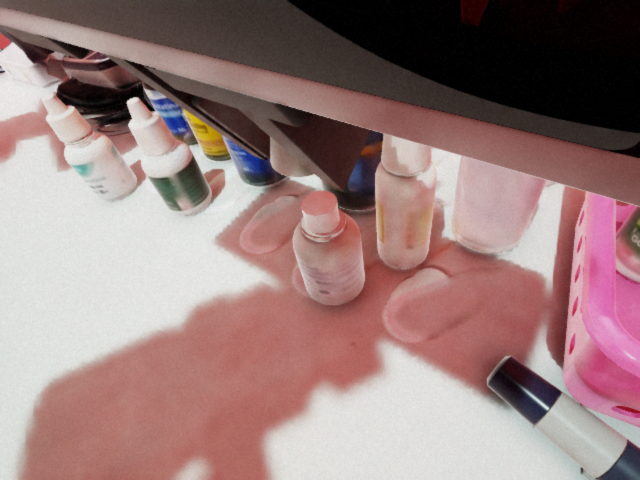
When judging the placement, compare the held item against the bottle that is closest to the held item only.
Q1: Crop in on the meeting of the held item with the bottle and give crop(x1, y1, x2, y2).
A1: crop(250, 100, 420, 270)
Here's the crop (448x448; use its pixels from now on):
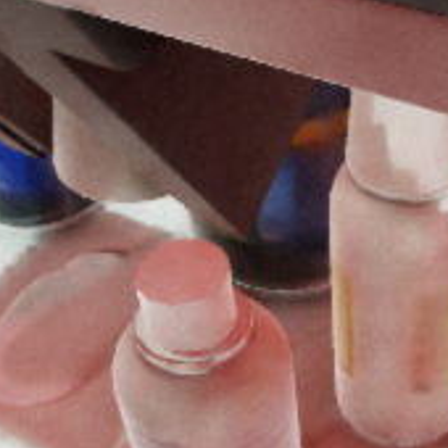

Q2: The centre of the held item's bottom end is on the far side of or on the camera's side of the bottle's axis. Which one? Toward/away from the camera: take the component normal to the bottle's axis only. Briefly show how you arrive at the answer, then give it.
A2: Bottom at (133, 160), bottle at (181, 270)
Gap along the axis ≈ 24.2 mm
Pushed straight on, it lands at (165, 295)
Its miss has a component of 20.8 px towards the camera
Scale that way ≈ 4.66 px/mm
Offset = 20.8 / 4.66 = 4.5 mm
Answer: camera's side

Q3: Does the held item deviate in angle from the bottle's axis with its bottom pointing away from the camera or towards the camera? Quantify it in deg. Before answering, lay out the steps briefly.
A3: Bottom at (133, 160)
10 mm back along its center line: (126, 87)
If it were straight, that would be at (117, 91)
The difference has a component of 2.3 px away from the camera
At about 4.59 px/mm, that's 2.3 / 4.59 = 0.5 mm
Its top leans asin(0.5 / 10) = 3° that way, so its bottom points towards the camera
Answer: towards, 3°

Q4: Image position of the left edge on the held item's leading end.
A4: (55, 169)

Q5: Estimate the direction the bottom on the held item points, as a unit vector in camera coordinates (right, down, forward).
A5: [0.04, 0.70, 0.71]

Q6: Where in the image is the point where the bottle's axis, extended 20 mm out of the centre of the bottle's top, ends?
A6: (158, 161)
